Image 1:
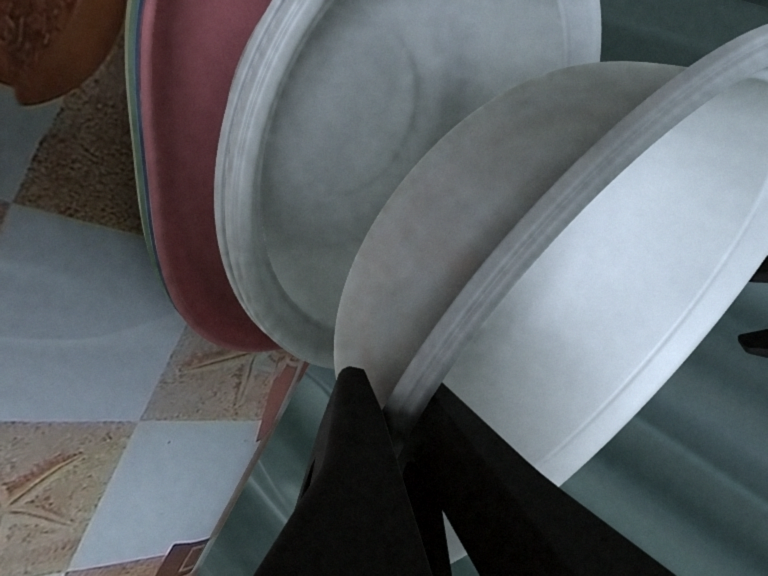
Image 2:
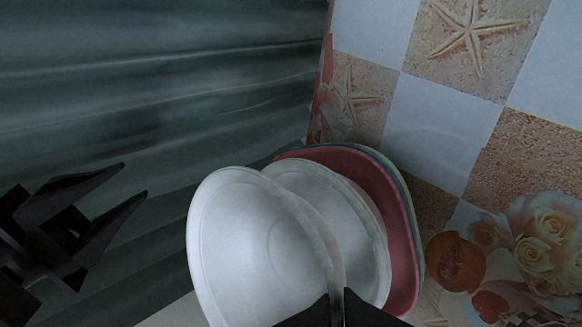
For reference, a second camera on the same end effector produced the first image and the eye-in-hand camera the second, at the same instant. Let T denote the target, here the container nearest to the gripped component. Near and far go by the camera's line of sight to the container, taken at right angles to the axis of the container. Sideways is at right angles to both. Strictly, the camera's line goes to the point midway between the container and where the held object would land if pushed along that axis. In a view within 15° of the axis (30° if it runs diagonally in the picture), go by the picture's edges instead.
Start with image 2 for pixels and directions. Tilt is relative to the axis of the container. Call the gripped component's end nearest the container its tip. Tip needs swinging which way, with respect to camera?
Toward the camera.

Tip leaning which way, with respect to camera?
Away from the camera.

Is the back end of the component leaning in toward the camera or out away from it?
toward

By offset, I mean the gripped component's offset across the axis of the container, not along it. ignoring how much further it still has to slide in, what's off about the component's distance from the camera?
it's too close

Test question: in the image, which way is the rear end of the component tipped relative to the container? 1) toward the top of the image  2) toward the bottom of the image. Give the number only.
1

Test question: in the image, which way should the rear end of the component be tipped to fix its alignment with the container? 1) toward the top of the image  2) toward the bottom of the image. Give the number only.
2

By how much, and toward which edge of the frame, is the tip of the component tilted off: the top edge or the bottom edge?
6.3° toward the bottom edge
